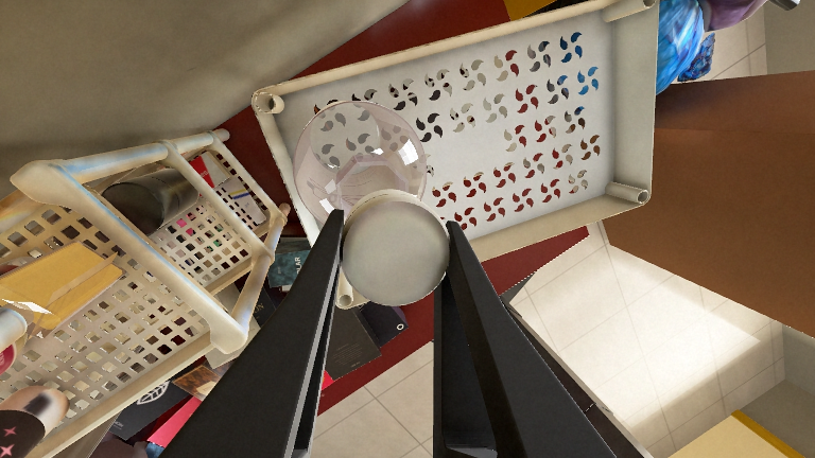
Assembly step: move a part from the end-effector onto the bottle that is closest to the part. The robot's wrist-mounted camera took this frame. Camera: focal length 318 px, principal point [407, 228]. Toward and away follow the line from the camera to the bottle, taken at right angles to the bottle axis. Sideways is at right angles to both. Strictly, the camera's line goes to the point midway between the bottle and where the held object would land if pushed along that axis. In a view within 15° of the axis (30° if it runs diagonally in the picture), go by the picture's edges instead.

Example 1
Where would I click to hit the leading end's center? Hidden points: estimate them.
[389, 235]
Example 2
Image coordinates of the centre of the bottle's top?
[374, 197]
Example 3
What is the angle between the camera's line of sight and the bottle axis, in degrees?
15
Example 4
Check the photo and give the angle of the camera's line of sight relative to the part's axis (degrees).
12
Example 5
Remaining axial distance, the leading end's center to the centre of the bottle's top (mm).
7 mm
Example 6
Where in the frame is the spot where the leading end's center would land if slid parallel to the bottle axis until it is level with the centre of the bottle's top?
[386, 229]
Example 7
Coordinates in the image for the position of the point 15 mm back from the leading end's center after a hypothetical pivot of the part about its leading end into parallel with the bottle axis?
[398, 252]
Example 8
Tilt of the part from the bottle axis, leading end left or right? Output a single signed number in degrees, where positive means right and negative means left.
1
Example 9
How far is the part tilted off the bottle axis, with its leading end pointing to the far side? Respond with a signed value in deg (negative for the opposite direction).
11
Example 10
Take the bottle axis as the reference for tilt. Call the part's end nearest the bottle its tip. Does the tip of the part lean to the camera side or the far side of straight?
It leans to the far side, by 11°.
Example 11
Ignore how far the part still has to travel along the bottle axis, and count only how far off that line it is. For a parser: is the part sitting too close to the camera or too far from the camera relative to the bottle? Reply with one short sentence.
It is too far from the camera.
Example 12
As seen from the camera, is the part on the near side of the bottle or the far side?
far
